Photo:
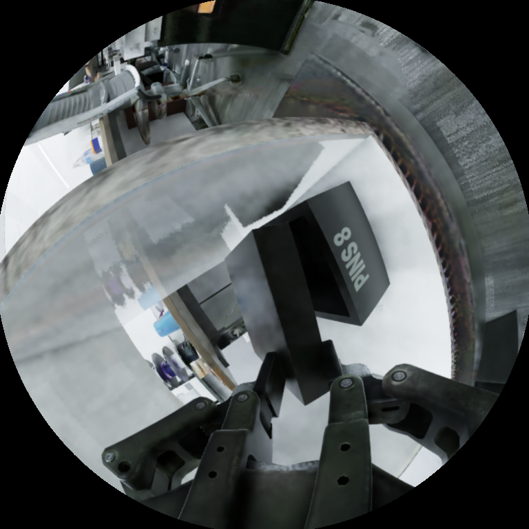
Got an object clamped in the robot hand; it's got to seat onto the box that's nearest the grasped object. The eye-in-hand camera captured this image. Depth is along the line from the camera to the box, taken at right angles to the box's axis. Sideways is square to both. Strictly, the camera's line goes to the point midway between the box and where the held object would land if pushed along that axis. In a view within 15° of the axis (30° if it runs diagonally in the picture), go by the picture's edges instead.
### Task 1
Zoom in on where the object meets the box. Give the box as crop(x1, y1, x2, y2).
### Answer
crop(130, 180, 420, 470)
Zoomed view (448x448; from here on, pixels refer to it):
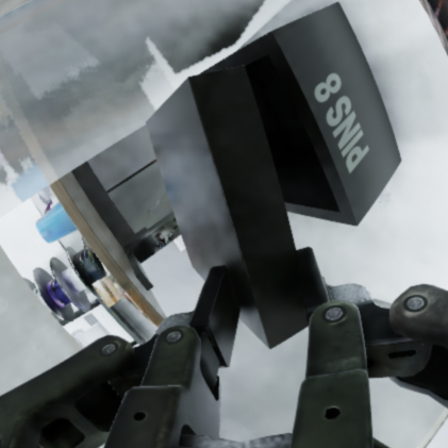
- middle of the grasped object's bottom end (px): (226, 197)
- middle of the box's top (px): (258, 145)
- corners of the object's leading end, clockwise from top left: (173, 114), (244, 64), (311, 324), (217, 256)
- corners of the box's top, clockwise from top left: (182, 85), (270, 31), (358, 227), (249, 203)
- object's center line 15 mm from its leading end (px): (198, 208)
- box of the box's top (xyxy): [182, 31, 358, 227]
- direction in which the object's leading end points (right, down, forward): [0.90, -0.27, 0.35]
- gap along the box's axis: 36.0 mm
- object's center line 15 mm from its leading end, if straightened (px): (202, 216)
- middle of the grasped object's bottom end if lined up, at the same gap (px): (208, 182)
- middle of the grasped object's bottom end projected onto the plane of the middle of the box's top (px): (276, 156)
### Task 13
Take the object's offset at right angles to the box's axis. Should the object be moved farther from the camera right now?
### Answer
Yes
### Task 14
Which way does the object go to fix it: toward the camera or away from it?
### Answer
Away from the camera, 7.5 mm.
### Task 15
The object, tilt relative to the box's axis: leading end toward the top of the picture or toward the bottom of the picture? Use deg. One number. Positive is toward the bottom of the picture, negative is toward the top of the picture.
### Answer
16
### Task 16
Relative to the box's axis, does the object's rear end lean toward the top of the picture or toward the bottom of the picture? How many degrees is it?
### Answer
up, 16°
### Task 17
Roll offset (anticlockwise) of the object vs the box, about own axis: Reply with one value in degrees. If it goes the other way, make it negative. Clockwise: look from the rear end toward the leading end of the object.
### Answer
3
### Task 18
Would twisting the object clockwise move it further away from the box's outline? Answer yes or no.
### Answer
No
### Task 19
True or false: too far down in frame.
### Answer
True
